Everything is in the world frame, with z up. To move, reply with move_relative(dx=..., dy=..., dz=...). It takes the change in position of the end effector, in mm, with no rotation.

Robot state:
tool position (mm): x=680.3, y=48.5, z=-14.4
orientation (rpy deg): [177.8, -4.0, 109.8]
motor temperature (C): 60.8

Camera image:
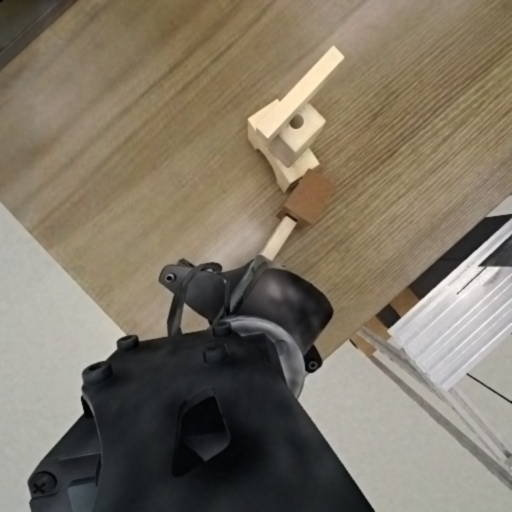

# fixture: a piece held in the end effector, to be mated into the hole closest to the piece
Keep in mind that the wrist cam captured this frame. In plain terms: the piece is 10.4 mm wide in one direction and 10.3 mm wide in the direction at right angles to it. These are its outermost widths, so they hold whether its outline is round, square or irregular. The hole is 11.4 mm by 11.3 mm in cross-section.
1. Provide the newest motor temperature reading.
60.8 C

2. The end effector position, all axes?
x=680.3, y=48.5, z=-14.4

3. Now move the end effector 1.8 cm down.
move_relative(dx=0.0, dy=0.0, dz=-18.0)
